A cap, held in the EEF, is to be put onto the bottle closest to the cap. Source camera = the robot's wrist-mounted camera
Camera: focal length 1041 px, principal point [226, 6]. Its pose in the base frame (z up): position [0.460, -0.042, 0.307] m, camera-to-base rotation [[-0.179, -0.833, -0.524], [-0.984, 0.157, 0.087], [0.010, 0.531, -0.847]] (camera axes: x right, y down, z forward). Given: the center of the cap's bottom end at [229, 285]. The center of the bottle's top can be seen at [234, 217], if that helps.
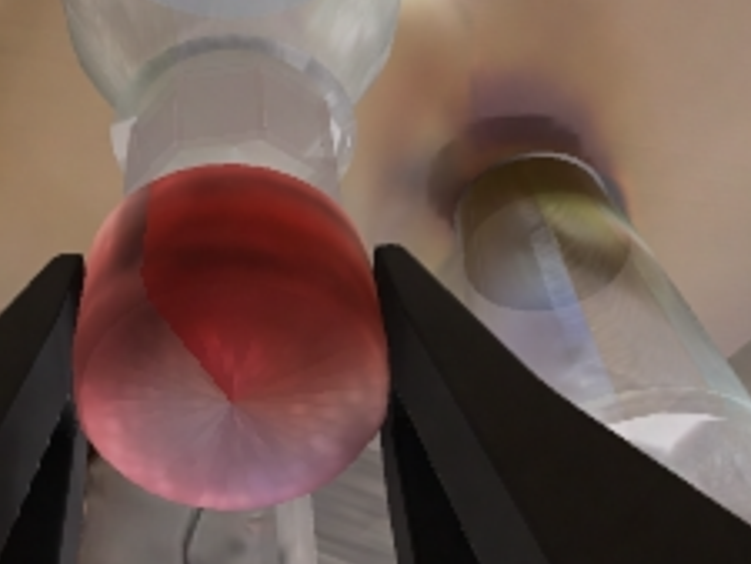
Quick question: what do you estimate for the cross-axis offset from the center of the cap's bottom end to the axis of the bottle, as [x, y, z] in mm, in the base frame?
[1.4, -1.0, 0.0]
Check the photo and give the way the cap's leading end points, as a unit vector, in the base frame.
[-0.13, 0.03, -0.99]
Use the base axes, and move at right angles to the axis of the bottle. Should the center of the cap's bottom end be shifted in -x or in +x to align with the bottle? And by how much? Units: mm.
+x, 1 mm
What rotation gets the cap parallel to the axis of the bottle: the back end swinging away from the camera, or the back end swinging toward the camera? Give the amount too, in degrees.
away, 7°
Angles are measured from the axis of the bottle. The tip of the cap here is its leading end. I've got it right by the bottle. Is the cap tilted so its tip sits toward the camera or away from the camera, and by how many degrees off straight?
Tip away from the camera, 7°
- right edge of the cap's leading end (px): [375, 282]
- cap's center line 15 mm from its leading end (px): [233, 386]
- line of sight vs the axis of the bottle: 44°
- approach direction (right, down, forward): [-0.01, -0.53, 0.85]
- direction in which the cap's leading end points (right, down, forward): [-0.02, -0.42, 0.91]
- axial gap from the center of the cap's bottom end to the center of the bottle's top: 9 mm
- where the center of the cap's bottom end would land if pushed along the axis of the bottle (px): [228, 227]
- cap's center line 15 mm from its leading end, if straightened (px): [231, 400]
